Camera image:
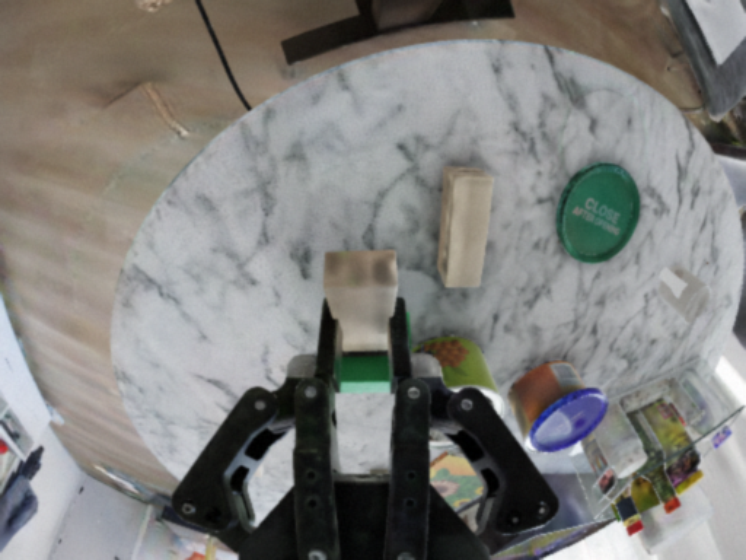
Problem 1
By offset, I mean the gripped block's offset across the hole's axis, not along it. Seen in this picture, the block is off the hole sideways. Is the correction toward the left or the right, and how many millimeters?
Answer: Toward the right, 2.3 mm

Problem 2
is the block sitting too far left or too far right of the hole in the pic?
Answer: too far left

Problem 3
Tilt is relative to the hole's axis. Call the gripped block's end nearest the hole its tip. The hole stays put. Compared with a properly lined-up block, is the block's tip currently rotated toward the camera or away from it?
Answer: The tip is rotated 2.7° toward the camera.

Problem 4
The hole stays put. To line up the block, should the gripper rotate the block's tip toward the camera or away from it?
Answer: Rotate the tip 2.7° away from the camera.

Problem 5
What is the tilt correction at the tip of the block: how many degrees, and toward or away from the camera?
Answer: 2.7° away from the camera
